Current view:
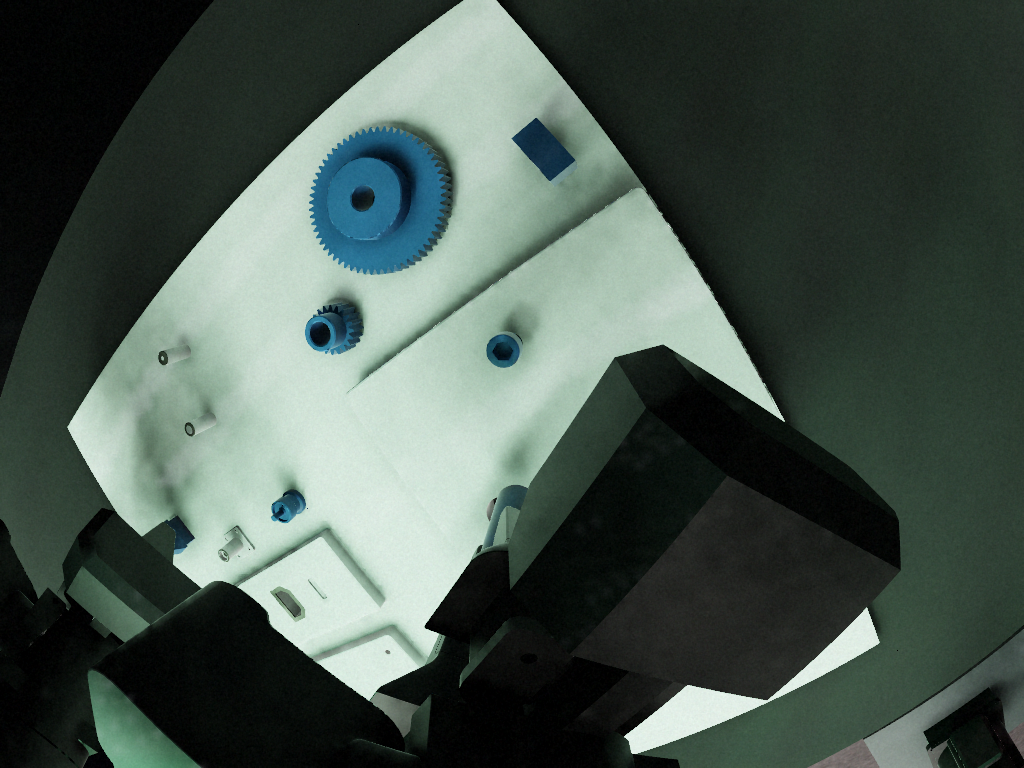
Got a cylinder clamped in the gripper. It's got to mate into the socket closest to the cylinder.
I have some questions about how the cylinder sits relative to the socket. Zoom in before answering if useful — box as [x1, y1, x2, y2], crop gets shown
[450, 390, 610, 550]
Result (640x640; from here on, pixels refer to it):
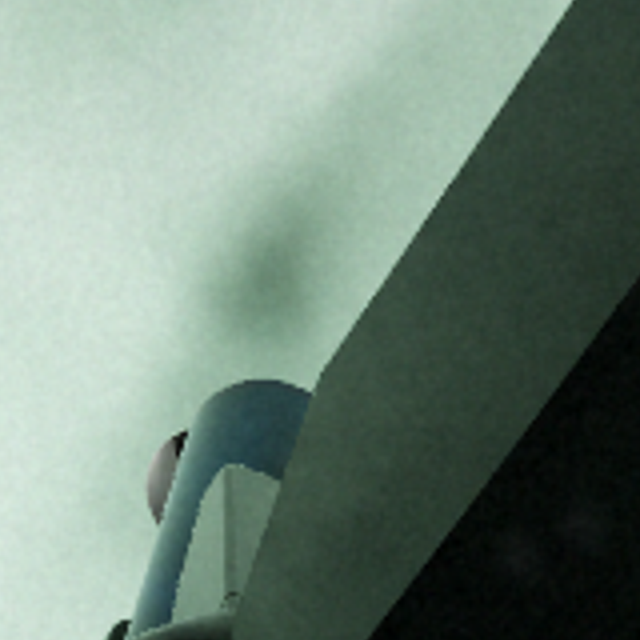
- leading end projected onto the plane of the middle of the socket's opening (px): (289, 388)

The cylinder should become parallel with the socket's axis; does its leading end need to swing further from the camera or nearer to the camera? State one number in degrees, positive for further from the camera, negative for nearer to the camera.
2
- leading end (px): (267, 447)

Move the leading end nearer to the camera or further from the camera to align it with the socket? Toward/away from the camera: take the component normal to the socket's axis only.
further

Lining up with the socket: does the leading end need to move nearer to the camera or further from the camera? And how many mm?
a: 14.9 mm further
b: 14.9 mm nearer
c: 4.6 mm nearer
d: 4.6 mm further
a
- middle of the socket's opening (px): (223, 495)
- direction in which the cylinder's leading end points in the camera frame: [0.12, -0.29, 0.95]
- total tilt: 4°
